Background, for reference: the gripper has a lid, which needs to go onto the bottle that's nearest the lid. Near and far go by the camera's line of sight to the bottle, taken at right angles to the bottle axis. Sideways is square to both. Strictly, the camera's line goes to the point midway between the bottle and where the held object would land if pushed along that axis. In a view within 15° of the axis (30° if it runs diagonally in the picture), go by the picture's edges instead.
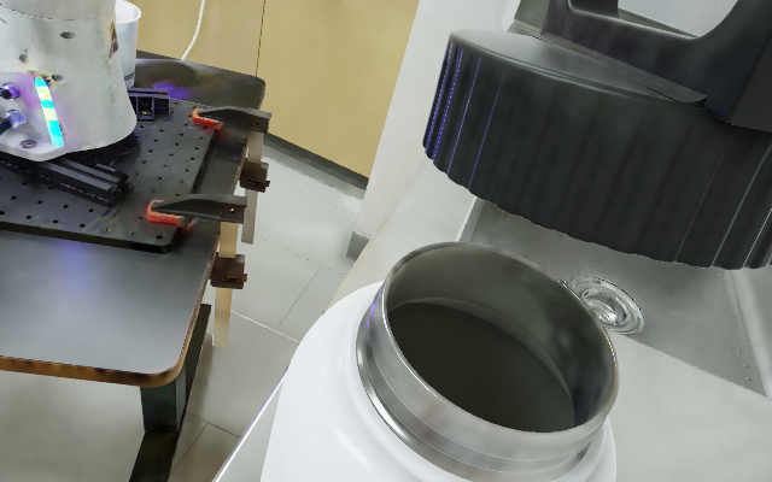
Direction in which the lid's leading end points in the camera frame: [-0.19, 0.88, 0.44]
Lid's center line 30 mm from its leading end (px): (653, 21)
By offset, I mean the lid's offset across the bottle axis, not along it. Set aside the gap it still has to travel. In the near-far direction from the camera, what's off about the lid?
It's too far from the camera.
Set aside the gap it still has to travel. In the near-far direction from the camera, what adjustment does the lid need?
Move it nearer the camera.
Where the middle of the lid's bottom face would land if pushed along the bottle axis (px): (518, 305)
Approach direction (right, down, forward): [-0.25, 0.75, 0.62]
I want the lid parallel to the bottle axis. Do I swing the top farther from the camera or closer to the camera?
Closer
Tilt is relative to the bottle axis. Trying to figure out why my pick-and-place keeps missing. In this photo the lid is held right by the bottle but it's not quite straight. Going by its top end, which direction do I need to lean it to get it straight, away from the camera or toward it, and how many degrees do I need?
Toward the camera, 9°
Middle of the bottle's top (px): (501, 323)
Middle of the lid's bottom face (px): (592, 180)
